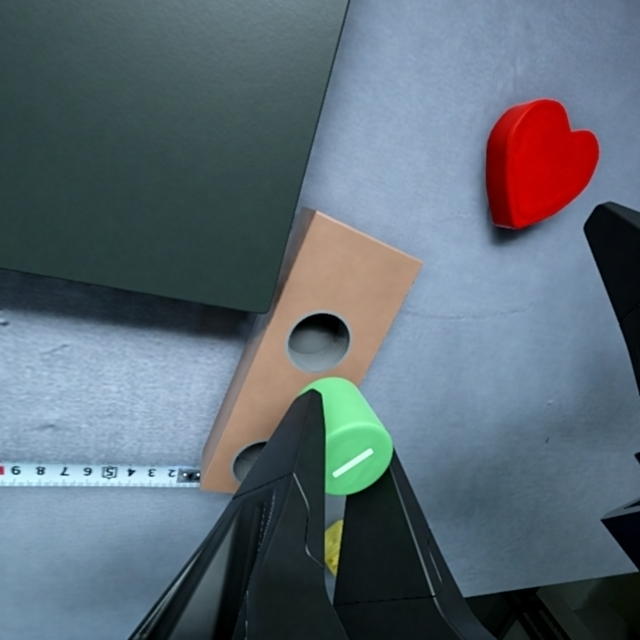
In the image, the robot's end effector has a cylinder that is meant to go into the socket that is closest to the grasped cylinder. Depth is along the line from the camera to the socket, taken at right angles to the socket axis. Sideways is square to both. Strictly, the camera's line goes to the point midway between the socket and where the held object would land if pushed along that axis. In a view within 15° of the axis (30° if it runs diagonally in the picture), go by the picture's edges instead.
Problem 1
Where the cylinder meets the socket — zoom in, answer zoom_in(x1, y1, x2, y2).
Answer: zoom_in(200, 270, 460, 530)
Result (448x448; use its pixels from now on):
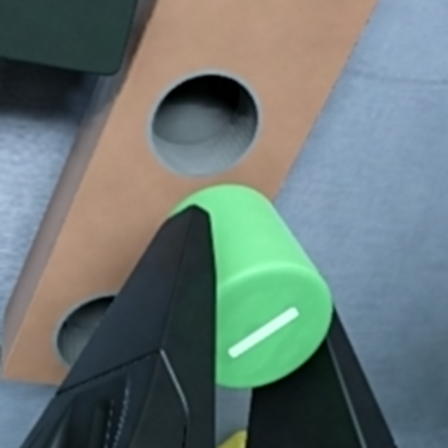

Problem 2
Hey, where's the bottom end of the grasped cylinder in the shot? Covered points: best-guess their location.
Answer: (217, 237)

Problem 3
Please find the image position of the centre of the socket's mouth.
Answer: (206, 125)

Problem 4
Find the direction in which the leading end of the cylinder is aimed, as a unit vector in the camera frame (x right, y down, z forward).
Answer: [-0.28, -0.36, 0.89]

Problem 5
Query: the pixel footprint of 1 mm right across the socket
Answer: 3.8

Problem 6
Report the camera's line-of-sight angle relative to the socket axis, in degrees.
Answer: 30 degrees

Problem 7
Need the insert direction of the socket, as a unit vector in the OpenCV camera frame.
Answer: [-0.26, -0.37, 0.89]

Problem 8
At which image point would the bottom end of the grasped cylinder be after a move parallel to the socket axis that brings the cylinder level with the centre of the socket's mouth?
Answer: (186, 170)

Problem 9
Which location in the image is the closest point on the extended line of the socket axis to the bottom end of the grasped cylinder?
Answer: (241, 185)

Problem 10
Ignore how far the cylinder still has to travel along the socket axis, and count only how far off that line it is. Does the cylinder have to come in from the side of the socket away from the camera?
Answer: Yes

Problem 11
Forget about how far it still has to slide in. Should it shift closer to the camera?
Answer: Yes

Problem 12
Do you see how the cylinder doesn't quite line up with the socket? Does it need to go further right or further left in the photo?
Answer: It needs to go further right.

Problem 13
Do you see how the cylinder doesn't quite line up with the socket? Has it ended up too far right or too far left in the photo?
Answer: It's ended up too far left.
